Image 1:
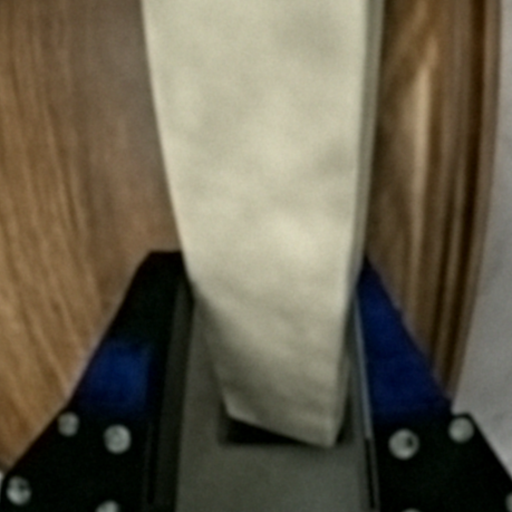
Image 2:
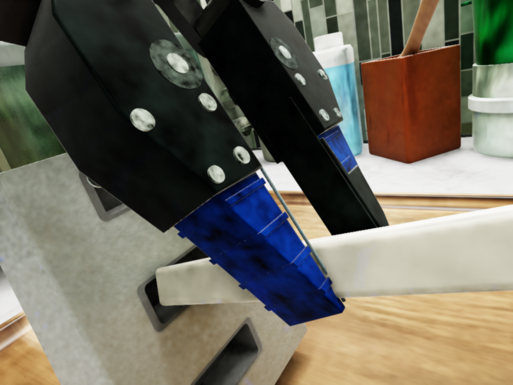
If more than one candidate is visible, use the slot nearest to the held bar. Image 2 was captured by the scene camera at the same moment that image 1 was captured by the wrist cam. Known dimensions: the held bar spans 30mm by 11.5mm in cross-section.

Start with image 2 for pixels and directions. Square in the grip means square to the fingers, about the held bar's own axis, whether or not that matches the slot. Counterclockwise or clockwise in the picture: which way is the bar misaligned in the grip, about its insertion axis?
clockwise

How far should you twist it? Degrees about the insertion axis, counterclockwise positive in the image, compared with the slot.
+22

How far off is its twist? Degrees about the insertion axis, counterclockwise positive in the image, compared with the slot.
-22

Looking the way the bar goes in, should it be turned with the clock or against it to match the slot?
Against it

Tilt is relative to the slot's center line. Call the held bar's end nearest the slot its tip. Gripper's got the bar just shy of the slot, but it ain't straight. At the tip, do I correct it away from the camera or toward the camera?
Toward

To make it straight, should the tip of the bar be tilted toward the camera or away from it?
The tip should be tilted 3° toward the camera.

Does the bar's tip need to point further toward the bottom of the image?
No

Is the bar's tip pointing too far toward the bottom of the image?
Yes

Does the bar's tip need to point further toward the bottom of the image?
No
